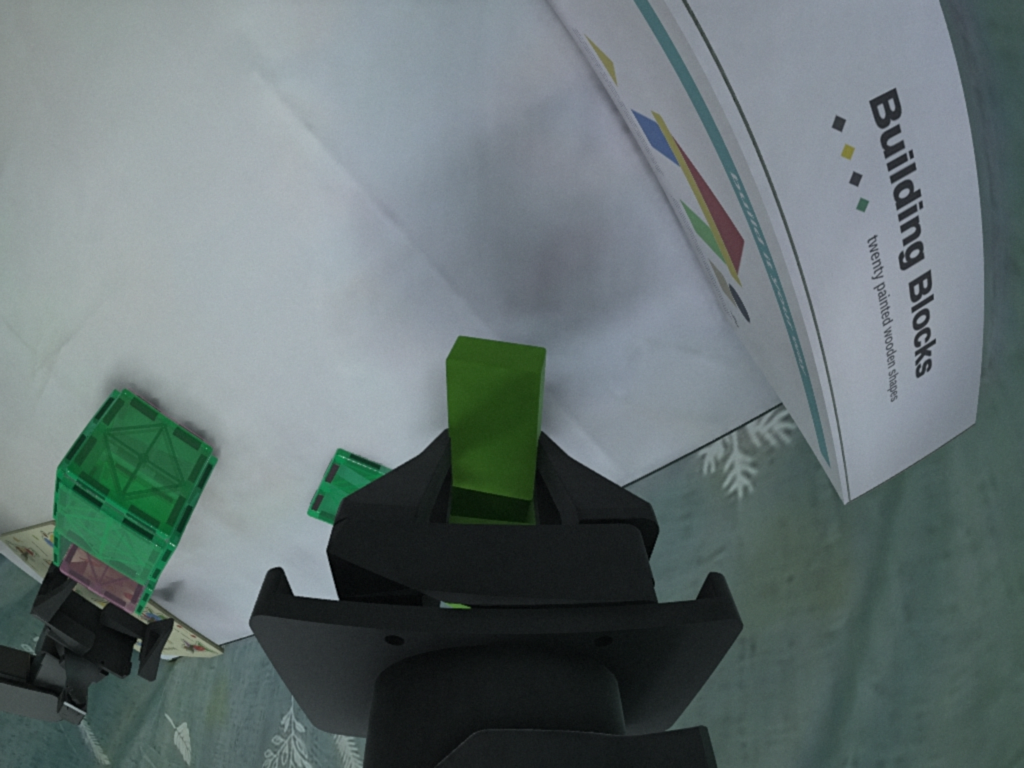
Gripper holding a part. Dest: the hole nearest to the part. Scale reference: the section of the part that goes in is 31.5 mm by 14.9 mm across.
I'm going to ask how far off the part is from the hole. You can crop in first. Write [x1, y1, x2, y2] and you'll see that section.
[340, 350, 640, 650]
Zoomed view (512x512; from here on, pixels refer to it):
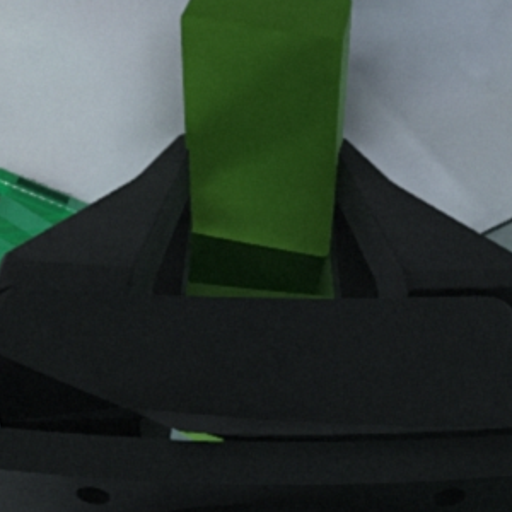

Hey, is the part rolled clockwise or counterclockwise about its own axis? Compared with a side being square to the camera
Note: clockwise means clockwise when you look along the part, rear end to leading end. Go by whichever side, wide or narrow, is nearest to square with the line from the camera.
Clockwise

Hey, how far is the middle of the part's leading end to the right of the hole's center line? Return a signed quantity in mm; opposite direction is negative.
-1.8

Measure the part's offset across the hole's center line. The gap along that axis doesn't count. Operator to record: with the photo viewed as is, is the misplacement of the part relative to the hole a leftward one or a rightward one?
Leftward

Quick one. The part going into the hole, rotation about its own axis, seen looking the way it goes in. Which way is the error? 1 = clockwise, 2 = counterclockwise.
1

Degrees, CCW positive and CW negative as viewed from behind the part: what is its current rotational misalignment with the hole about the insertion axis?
-11°

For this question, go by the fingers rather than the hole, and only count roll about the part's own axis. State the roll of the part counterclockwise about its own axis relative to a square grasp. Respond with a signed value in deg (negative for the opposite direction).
-12

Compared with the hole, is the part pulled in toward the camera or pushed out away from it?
Pulled in

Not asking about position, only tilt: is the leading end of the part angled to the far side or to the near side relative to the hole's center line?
Far side

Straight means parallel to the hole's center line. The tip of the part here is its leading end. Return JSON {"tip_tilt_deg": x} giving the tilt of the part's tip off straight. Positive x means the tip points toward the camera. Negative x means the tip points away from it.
{"tip_tilt_deg": -2}

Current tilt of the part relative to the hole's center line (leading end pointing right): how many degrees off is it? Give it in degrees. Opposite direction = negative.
6

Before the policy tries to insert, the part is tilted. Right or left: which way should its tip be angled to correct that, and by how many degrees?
Left, 6 degrees

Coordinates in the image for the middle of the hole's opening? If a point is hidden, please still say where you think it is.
(263, 258)

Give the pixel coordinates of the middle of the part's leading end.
(264, 221)

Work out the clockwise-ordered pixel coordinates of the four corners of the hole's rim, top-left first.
(192, 219), (333, 235), (338, 297), (187, 282)

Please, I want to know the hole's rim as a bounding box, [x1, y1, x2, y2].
[187, 219, 338, 297]

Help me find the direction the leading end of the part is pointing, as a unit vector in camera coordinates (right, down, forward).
[-0.07, 0.79, 0.61]

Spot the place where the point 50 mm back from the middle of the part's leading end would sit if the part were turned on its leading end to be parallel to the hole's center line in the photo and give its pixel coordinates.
(308, 43)

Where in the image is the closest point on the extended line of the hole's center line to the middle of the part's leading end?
(279, 193)

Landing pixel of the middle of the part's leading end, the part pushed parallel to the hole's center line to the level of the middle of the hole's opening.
(248, 286)

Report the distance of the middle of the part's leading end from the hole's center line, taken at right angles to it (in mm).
10.1 mm
